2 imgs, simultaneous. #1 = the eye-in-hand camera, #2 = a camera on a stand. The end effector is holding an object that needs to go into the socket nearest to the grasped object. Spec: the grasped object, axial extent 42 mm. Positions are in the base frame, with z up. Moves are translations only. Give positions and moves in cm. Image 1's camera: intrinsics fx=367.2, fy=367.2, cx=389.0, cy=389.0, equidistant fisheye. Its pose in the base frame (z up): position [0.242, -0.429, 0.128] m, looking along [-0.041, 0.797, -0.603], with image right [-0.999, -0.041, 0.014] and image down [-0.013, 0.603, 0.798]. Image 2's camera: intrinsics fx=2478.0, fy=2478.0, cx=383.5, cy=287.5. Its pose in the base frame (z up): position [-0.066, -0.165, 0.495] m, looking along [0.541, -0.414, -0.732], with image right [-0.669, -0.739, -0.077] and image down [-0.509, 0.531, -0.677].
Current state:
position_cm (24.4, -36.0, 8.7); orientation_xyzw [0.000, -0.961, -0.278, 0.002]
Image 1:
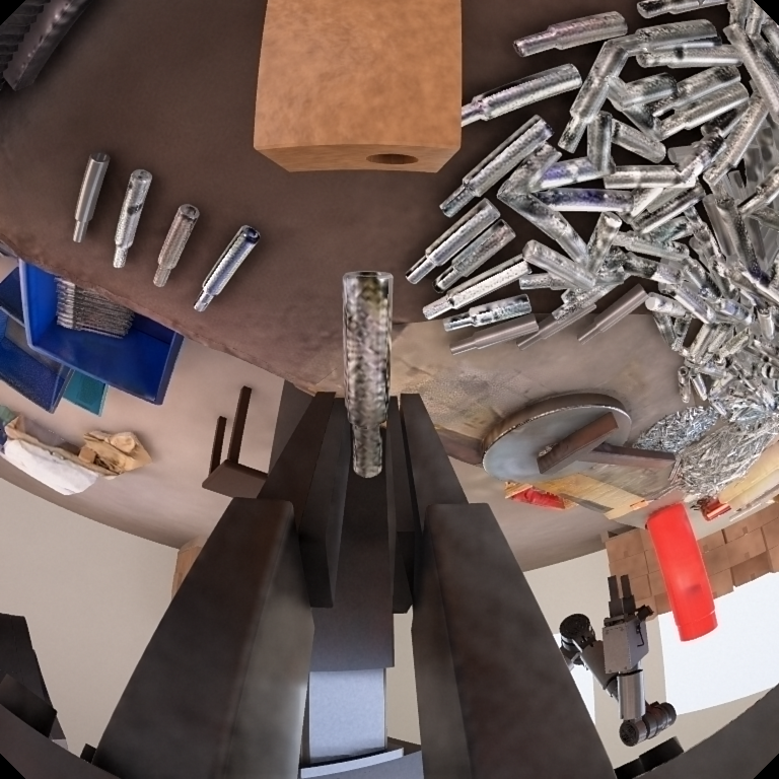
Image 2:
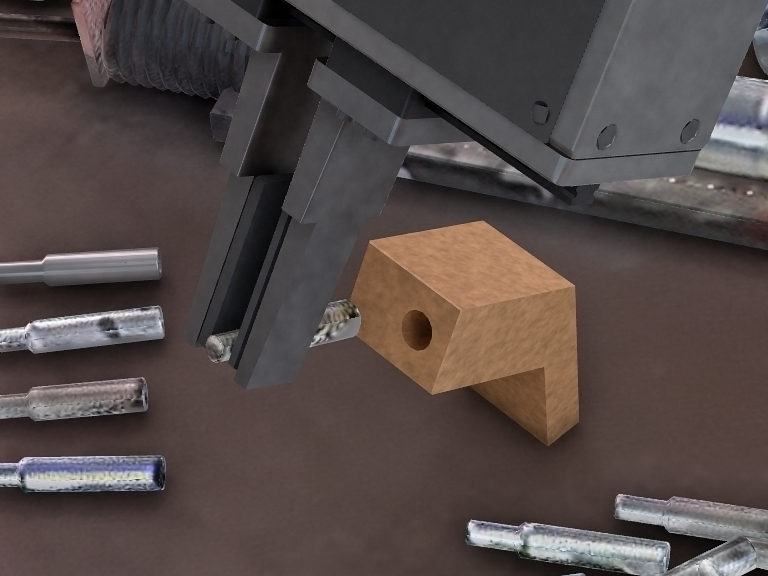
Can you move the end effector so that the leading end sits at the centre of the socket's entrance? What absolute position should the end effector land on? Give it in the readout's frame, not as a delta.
(24.0, -37.7, 7.2)

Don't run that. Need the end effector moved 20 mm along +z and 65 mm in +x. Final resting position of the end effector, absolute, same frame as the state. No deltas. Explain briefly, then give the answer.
Now at (24.4, -36.0, 8.7)
Move by (6.5, 0.0, 2.0)
x: 24.4 + 6.5 = 30.9
y: -36.0 + 0.0 = -36.0
z: 8.7 + 2.0 = 10.7
Final answer: (30.9, -36.0, 10.7)
